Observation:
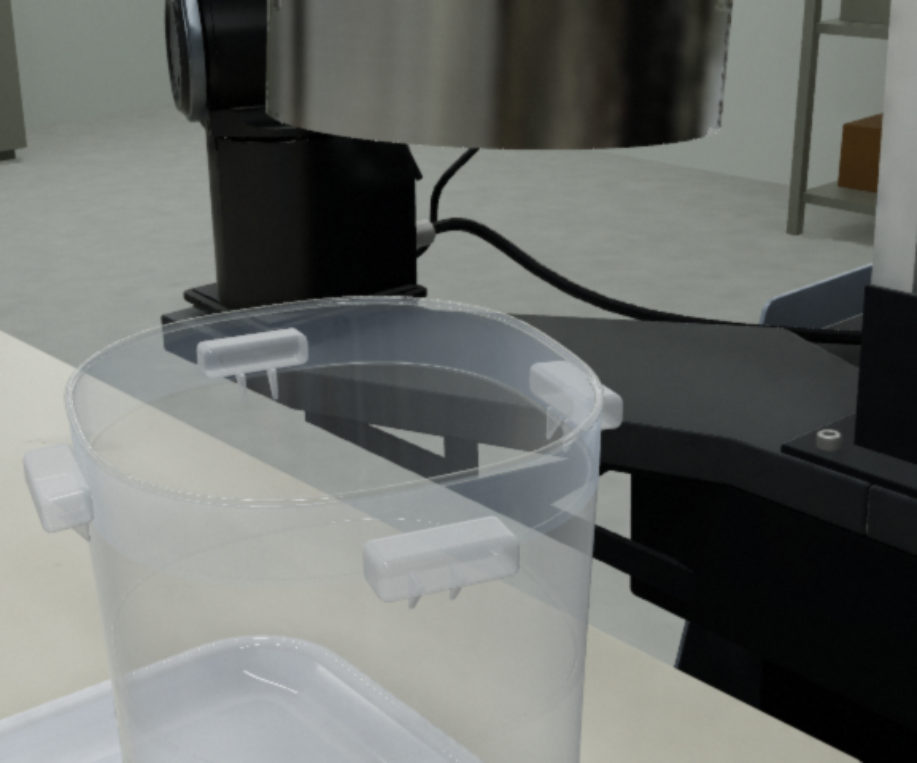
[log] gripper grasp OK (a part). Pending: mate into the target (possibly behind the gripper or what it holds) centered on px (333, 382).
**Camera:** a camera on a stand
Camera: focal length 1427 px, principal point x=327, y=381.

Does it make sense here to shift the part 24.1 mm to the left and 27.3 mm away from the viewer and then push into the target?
No. That move goes the wrong way. Tilt the part's top 3.1 degrees to the left and 2.7 degrees toward the viewer, pivoting on its bottom. Move the part 24.1 mm to the left and 27.3 mm toward the viewer. Then slide it straight in.
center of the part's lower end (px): x=489, y=113
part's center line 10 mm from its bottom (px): x=493, y=47
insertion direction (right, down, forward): [0.04, 0.93, 0.36]
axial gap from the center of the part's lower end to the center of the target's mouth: 33.7 mm
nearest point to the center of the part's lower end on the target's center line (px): x=324, y=154
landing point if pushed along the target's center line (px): x=489, y=319
